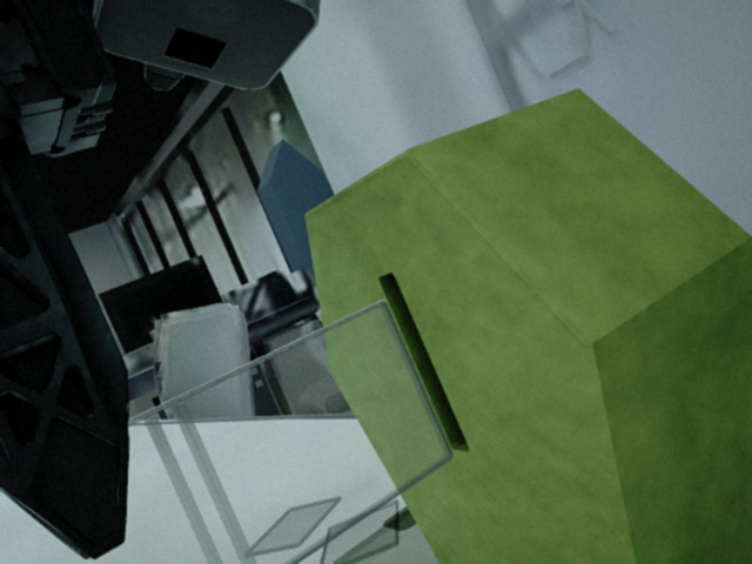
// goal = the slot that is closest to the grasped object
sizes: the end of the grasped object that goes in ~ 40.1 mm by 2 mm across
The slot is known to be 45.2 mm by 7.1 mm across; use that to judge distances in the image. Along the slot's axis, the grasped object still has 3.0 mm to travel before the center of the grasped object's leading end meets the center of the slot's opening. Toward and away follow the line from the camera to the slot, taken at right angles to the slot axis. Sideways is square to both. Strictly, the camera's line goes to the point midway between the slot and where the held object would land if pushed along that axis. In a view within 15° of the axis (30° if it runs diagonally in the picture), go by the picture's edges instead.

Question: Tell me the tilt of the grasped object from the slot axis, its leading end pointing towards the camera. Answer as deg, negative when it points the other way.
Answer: -1
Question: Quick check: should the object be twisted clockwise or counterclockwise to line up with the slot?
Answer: clockwise
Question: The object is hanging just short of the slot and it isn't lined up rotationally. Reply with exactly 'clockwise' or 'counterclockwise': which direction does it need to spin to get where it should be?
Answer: clockwise
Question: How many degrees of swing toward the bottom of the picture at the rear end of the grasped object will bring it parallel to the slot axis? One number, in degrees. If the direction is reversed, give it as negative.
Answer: 1
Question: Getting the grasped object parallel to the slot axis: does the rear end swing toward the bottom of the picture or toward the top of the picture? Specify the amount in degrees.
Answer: Down, 1°
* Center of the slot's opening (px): [423, 363]
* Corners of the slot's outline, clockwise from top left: [377, 277], [392, 272], [470, 451], [452, 450]
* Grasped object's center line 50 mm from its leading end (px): [225, 488]
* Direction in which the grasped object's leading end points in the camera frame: [0.78, -0.35, 0.52]
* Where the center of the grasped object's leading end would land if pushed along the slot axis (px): [427, 373]
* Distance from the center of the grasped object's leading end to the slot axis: 2 mm
